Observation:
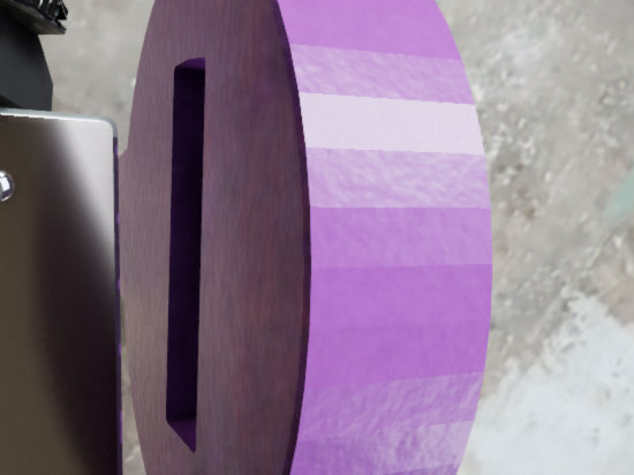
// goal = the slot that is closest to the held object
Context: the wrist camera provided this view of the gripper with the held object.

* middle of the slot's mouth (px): (184, 249)
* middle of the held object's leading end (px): (108, 308)
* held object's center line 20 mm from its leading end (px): (10, 314)
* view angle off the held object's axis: 68°
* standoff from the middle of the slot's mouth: 15.8 mm
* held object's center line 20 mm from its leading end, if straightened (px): (6, 312)
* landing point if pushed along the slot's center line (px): (181, 305)
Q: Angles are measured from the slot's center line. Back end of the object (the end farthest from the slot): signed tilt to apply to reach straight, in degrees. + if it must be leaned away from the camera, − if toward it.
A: 12°
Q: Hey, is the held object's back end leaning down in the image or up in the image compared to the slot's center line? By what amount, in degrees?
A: down, 1°
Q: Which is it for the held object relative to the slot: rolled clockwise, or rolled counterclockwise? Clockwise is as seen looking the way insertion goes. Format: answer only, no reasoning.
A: counterclockwise
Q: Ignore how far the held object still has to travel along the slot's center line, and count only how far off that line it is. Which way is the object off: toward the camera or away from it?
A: Away from the camera, 2.7 mm.
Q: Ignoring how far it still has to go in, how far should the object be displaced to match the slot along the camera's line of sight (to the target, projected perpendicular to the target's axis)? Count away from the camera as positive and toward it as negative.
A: -2.7 mm
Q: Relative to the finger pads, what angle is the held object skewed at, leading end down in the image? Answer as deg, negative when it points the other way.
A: -4
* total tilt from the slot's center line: 12°
